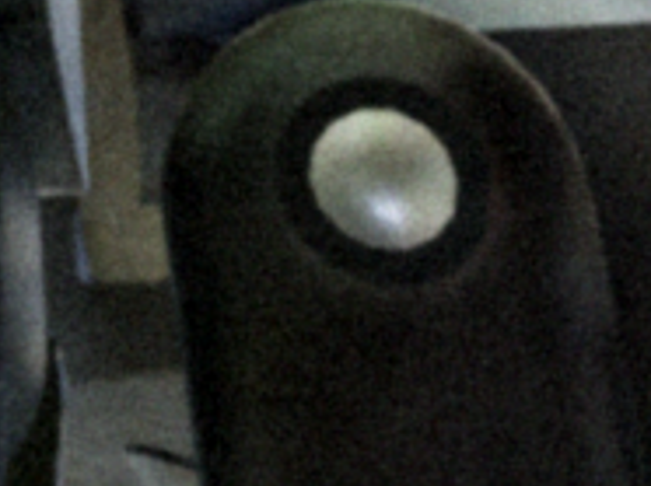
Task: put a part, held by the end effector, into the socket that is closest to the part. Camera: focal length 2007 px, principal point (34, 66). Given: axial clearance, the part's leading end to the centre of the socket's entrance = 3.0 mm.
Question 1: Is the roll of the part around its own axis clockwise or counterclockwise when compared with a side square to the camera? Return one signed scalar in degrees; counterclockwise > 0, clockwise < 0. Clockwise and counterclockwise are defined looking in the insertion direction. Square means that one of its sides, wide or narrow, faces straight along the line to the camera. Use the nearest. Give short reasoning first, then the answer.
Across its leading end, its midline runs from (90, 273) to (170, 272)
Square to the camera, that would run from (90, 276) to (170, 268)
So it's rolled about 6° clockwise
Final answer: -6
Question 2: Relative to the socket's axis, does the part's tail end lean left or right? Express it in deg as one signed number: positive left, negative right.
-2
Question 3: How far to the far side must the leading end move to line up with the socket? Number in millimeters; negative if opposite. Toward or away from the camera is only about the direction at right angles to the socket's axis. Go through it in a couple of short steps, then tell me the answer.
Leading end at (130, 272), socket at (140, 237)
Gap along the axis ≈ 3.0 mm
Pushed straight in, it lands at (134, 292)
Its miss has a component of 52.9 px to the near side
Scale that way ≈ 15.57 px/mm
Offset = 52.9 / 15.57 = 3.4 mm
Final answer: 3.4
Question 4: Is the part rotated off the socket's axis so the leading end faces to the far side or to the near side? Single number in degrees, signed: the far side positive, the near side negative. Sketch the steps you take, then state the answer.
Leading end at (130, 272)
20 mm back along its center line: (109, 69)
If it were straight, that would be at (100, 116)
The difference has a component of 46.5 px to the far side
At about 17.89 px/mm, that's 46.5 / 17.89 = 2.6 mm
Its tail end leans asin(2.6 / 20) = 7° that way, so its leading end points to the near side
Final answer: -7
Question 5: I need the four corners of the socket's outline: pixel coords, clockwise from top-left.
(72, 205), (202, 193), (210, 270), (77, 282)
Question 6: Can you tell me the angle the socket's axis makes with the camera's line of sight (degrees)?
24
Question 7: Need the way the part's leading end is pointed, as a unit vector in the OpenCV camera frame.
[0.09, 0.59, 0.80]
